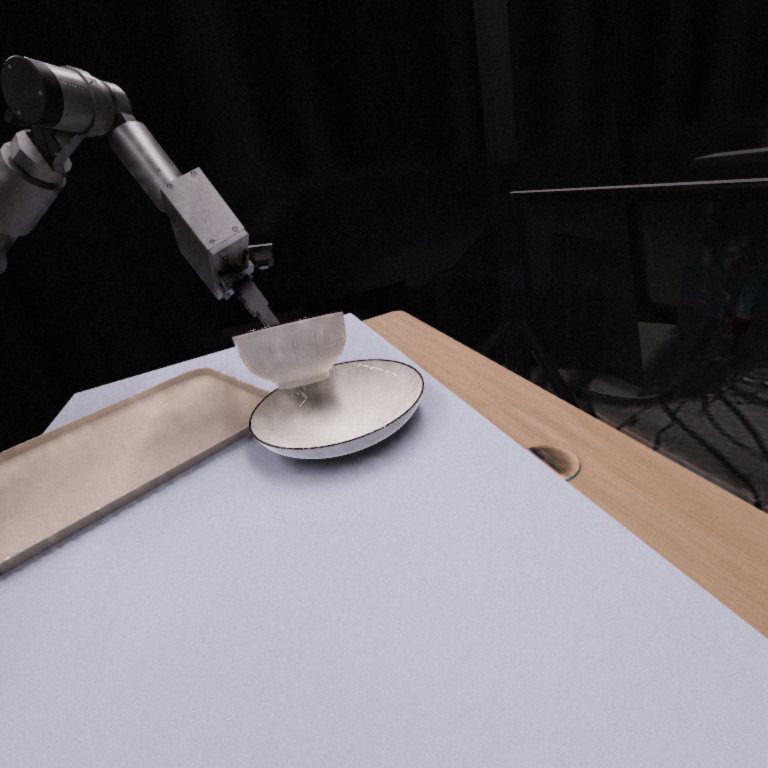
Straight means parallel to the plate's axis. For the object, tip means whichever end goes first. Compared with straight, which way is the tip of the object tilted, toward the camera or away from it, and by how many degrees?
Toward the camera, 16.0°
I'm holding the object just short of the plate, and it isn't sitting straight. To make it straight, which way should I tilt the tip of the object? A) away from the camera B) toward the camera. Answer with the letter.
A
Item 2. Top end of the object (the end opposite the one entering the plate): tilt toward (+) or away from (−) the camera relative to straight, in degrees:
-16.0°
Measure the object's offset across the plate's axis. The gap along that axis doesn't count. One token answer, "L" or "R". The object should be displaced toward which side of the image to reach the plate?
R
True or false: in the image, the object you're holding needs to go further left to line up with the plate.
False
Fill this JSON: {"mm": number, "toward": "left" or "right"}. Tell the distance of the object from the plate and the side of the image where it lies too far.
{"mm": 27.6, "toward": "left"}
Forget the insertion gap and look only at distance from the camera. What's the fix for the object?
Move it toward the camera.
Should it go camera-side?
Yes.
